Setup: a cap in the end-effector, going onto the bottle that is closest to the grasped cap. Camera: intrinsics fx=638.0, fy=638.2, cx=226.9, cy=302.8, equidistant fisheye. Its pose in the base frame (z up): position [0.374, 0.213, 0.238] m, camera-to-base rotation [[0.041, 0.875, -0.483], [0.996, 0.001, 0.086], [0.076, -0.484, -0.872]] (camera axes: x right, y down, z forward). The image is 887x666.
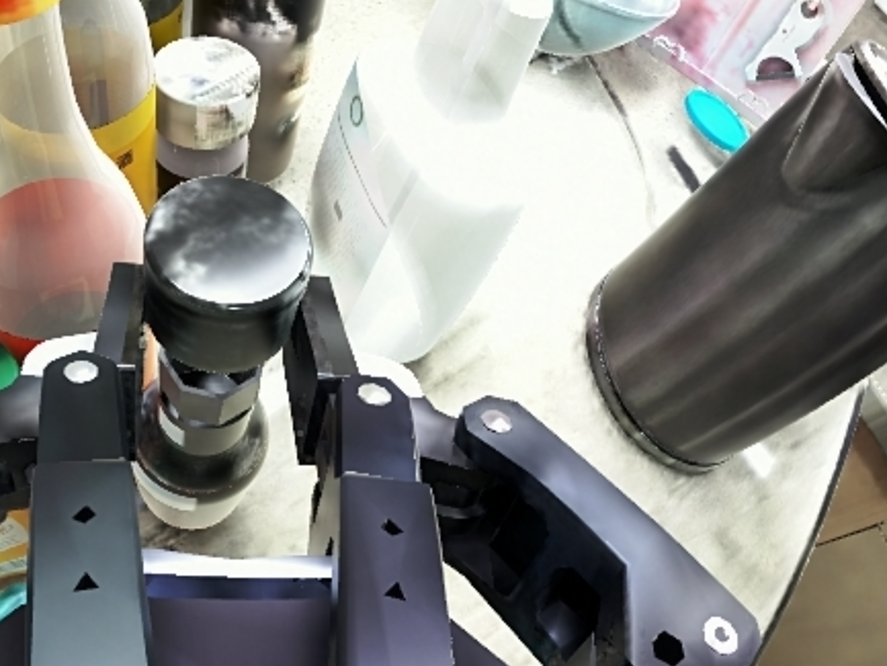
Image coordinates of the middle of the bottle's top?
(214, 347)
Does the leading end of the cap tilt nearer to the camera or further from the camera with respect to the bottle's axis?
nearer
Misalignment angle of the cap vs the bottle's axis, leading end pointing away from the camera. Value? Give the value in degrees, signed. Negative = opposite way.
-3
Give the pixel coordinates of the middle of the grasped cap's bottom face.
(219, 305)
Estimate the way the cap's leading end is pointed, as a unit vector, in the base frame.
[0.06, -0.01, -1.00]
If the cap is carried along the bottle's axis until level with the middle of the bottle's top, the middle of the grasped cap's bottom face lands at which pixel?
(213, 351)
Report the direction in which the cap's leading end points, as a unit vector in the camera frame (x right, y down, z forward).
[-0.08, 0.53, 0.84]
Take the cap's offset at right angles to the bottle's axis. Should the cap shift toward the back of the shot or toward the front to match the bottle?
Toward the back
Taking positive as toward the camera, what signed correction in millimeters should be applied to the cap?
-1.0 mm
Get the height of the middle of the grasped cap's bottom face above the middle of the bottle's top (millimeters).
24.4
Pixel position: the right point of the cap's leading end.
(295, 315)
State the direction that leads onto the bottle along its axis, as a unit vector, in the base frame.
[0.00, 0.00, -1.00]
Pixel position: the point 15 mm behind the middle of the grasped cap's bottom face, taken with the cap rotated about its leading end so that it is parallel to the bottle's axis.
(224, 268)
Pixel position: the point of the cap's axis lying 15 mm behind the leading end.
(225, 265)
